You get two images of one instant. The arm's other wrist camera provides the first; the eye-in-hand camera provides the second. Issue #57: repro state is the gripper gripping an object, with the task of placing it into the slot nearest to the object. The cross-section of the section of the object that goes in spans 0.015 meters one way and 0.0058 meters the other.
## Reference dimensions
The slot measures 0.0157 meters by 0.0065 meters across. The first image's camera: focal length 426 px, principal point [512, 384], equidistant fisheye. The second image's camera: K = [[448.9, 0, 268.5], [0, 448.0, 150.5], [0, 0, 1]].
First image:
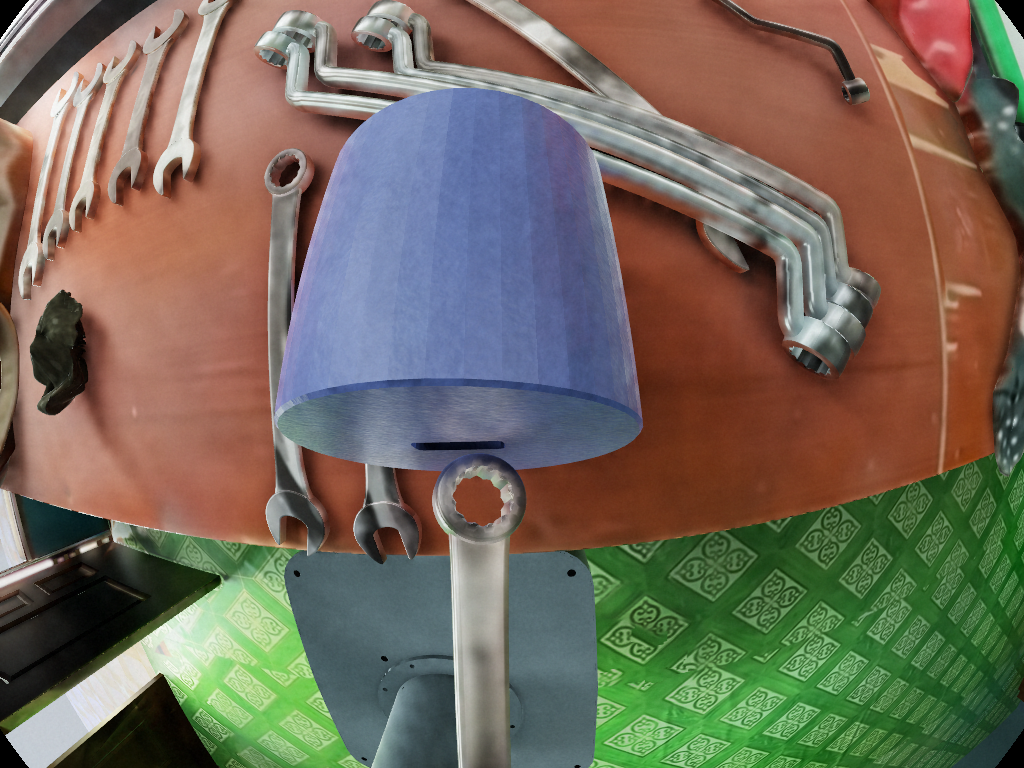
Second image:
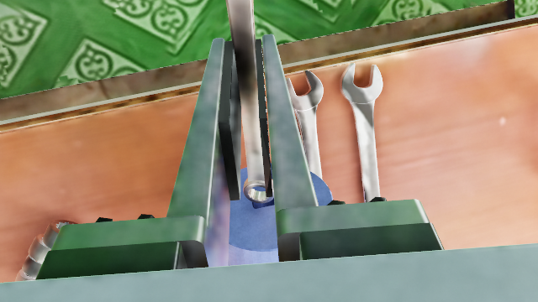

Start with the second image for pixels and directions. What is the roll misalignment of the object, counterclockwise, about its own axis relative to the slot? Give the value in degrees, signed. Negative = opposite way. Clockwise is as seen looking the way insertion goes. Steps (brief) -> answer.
Across its leading end, its midline runs from [251, 199] to [270, 200]
Matched to the slot, that would run from [251, 201] to [270, 197]
So it's rolled about 19° clockwise
Answer: -19
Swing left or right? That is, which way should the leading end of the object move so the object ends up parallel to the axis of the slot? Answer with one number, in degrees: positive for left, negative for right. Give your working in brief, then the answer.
Leading end at [260, 199]
50 mm back along its center line: [251, 117]
If it were straight, that would be at [250, 108]
The difference has a component of 0.3 px right
At about 2.51 px/mm, that's 0.3 / 2.51 = 0.1 mm
Its back end leans asin(0.1 / 50) = 0° that way
Answer: 0
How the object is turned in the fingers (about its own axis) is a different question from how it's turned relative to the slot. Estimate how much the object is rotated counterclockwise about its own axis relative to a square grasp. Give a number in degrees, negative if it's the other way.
-9
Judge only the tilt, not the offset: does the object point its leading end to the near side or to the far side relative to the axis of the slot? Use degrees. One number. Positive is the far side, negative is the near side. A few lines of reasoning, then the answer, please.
If it were straight, the object would be seen about 48° from end-on
It's seen about 41° from end-on
Its back end leans 48 - 41 = 7° to the near side, so its leading end points to the far side
Answer: 7
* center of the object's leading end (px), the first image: [479, 455]
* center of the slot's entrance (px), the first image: [458, 446]
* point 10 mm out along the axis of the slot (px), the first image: [458, 505]
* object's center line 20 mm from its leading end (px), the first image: [480, 577]
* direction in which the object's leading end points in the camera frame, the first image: [-0.03, -0.89, 0.46]
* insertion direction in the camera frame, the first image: [-0.02, -0.94, 0.34]
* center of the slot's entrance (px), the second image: [268, 201]
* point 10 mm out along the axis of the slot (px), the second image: [266, 185]
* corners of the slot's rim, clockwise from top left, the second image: [251, 200], [283, 193], [286, 202], [253, 209]
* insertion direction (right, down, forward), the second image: [0.08, 0.81, 0.58]
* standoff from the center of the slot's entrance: 1.7 mm
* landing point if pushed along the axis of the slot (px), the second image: [261, 202]
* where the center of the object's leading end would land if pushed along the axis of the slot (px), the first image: [479, 445]
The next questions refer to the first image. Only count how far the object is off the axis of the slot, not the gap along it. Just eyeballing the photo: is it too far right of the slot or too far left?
It's too far right.
